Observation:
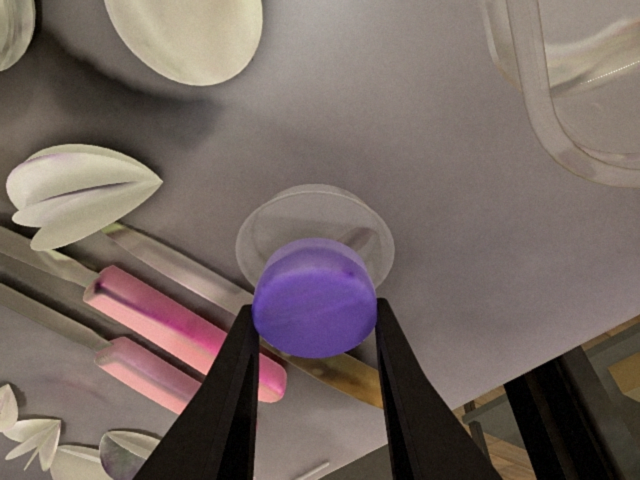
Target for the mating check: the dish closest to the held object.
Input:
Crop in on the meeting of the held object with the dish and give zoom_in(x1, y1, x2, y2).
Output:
zoom_in(170, 120, 430, 380)
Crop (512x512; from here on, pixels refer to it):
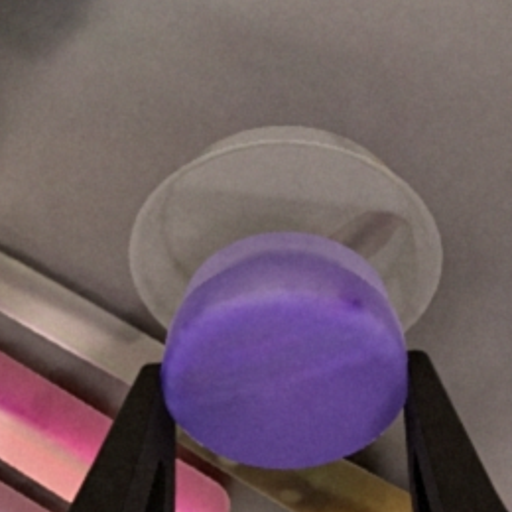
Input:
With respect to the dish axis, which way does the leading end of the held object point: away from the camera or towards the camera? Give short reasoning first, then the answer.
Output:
Leading end at (285, 317)
10 mm back along its center line: (285, 354)
If it were straight, that would be at (284, 360)
The difference has a component of 5.0 px towards the camera
At about 3.89 px/mm, that's 5.0 / 3.89 = 1.3 mm
Its back end leans asin(1.3 / 10) = 7° that way, so its leading end points away from the camera
Final answer: Away
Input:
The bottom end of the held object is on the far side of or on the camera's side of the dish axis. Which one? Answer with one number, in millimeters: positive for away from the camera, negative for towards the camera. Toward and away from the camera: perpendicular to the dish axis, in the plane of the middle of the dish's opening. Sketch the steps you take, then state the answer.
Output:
Leading end at (285, 317), dish at (285, 268)
Gap along the axis ≈ 13.2 mm
Pushed straight in, it lands at (287, 268)
Its miss has a component of 1.0 px towards the camera
Scale that way ≈ 3.81 px/mm
Offset = 1.0 / 3.81 = 0.3 mm
Final answer: -0.3
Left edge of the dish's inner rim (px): (138, 264)
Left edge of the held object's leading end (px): (181, 315)
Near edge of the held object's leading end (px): (288, 230)
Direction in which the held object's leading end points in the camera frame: [0.00, -0.55, 0.84]
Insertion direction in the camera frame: [0.01, -0.65, 0.76]
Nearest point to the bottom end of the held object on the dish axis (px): (284, 318)
